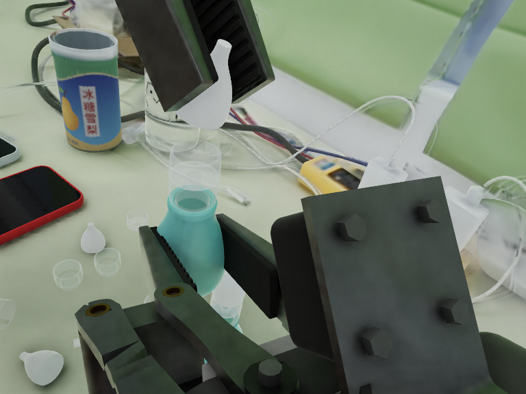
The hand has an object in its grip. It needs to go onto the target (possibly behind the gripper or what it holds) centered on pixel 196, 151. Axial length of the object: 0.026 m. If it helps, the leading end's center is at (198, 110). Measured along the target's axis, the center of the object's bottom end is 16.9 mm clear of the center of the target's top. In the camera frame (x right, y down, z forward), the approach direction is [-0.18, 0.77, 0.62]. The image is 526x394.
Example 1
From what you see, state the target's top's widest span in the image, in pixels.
52 px
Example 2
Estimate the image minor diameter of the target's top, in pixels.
28 px
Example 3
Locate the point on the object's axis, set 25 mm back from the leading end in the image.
(223, 46)
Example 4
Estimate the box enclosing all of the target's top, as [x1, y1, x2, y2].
[170, 138, 221, 166]
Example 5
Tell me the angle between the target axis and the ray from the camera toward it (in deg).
57°
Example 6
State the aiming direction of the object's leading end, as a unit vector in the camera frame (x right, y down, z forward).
[-0.41, 0.64, 0.65]
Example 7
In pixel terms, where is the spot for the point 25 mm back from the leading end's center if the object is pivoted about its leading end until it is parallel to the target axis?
(204, 37)
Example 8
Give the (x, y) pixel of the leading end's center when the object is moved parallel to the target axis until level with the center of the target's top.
(195, 151)
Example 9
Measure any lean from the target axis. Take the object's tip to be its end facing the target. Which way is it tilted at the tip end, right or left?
left
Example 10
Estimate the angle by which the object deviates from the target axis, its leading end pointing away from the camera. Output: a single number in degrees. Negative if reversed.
8
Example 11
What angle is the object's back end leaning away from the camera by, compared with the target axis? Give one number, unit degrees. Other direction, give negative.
-8
